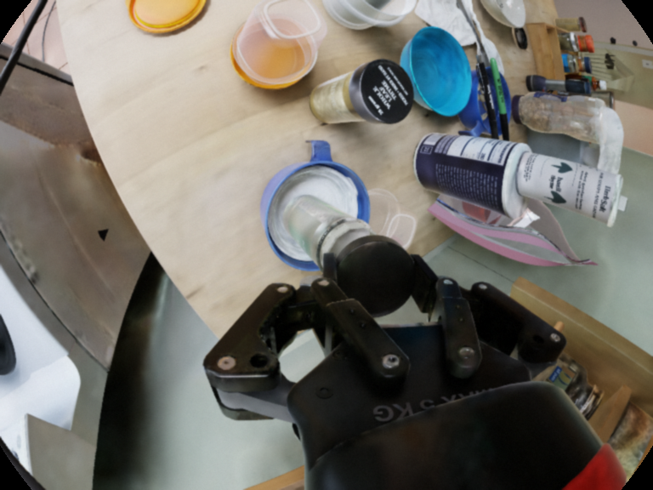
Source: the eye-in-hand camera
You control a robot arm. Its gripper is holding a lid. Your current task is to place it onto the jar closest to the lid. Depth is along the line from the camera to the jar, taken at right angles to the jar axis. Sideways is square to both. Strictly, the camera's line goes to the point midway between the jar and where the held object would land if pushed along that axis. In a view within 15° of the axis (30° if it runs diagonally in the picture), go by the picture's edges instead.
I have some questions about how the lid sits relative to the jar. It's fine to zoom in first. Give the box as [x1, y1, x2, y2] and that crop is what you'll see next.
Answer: [310, 170, 470, 330]
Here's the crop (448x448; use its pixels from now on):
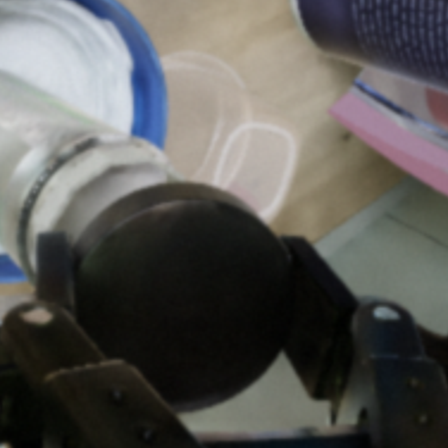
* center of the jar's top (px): [123, 240]
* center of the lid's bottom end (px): [174, 290]
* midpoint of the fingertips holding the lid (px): [167, 266]
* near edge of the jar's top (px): [65, 194]
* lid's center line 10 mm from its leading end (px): [183, 310]
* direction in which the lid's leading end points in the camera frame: [-0.03, -0.31, 0.95]
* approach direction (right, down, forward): [-0.42, -0.36, 0.83]
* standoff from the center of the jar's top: 25.1 mm
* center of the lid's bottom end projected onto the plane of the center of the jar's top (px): [118, 246]
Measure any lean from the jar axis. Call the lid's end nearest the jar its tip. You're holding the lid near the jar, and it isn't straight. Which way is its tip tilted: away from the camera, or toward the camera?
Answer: away
